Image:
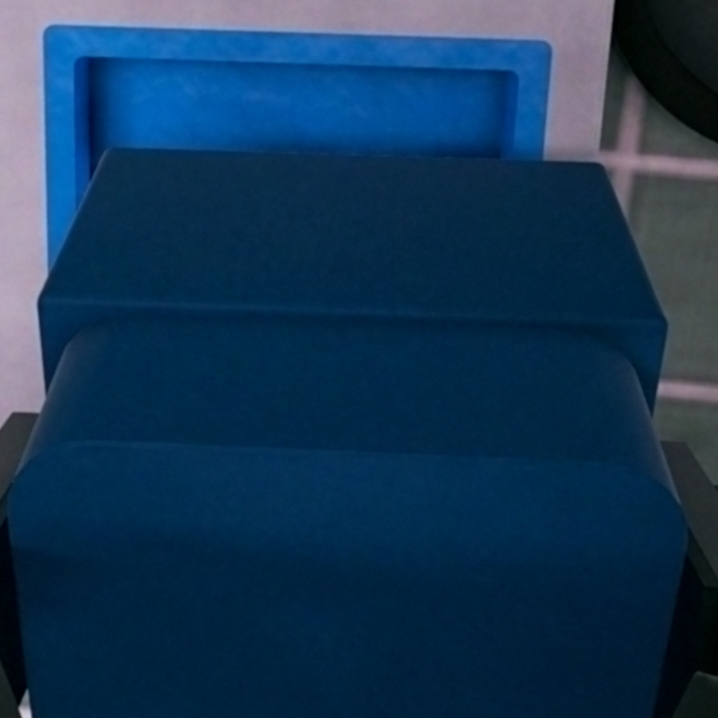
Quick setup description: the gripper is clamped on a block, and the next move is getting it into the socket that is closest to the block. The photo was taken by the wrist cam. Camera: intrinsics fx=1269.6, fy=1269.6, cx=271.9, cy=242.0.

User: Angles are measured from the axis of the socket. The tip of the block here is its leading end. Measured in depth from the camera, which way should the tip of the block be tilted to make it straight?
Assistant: Away from the camera

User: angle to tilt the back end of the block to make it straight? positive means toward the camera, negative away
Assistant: +12°

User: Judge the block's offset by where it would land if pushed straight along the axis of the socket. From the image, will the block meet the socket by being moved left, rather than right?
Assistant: Yes

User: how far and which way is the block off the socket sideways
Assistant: 8.1 mm right

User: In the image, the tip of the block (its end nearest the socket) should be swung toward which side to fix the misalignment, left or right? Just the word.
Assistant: left

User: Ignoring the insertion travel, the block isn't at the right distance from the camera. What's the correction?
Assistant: Bring it closer to the camera.
